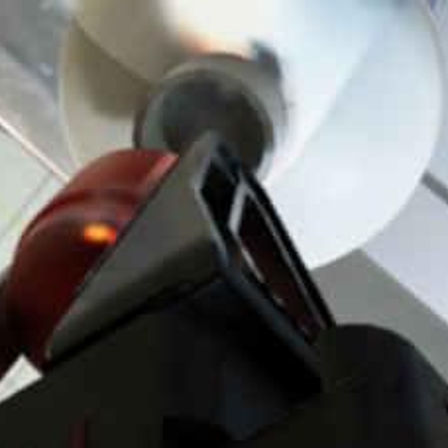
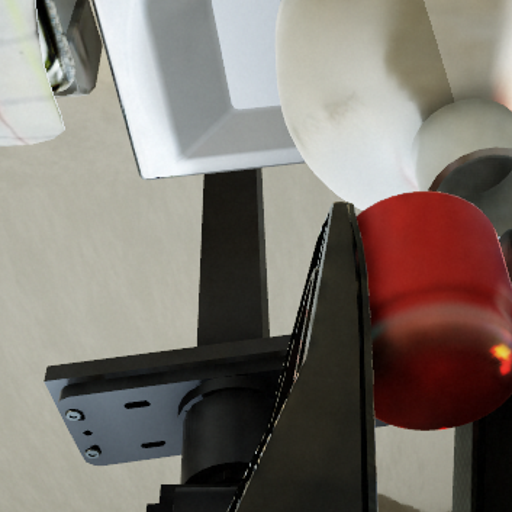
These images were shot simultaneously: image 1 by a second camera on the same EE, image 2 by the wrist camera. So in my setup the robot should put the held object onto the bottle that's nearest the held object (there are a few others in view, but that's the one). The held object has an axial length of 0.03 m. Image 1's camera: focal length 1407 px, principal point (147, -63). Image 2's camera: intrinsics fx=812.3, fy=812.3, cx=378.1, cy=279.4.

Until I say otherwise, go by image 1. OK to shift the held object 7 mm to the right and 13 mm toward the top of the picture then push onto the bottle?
Not yet. Tilt the held object's tail end 2.7° toward the top of the picture, pivoting on its leading end. Then make that move, and guide it straight on.
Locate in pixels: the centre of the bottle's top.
(202, 141)
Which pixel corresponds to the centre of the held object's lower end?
(147, 235)
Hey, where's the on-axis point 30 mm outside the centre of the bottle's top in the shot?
(160, 192)
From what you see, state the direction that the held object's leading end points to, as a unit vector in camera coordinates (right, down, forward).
[0.24, -0.13, 0.96]
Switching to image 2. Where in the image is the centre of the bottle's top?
(486, 200)
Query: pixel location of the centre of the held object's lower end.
(415, 250)
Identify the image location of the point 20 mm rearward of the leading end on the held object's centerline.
(431, 337)
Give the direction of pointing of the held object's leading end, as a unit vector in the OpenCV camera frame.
[-0.09, -0.69, 0.72]
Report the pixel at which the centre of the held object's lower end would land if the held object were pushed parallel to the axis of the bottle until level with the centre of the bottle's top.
(408, 221)
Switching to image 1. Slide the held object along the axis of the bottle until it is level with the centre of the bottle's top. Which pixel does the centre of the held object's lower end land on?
(159, 219)
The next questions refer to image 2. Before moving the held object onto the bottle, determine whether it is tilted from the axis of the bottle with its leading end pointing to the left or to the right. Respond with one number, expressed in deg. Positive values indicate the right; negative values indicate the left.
2.8
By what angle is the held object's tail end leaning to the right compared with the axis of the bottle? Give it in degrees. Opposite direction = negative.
-2.8
